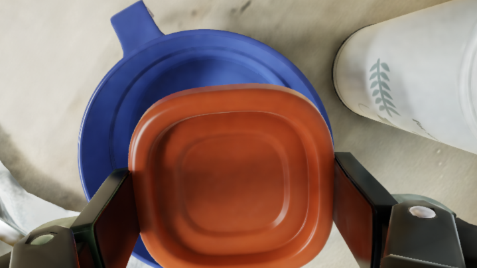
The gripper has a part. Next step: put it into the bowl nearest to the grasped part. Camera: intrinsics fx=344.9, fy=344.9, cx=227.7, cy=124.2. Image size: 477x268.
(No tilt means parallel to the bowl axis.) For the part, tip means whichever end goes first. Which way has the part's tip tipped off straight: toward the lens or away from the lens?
Toward the lens, by 5°.
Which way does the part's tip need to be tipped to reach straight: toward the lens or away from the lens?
Away from the lens, by 5°.
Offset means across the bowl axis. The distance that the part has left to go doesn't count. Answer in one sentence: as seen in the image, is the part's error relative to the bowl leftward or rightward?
Its error is rightward.
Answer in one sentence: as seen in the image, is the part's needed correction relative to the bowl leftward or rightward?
Its needed correction is leftward.
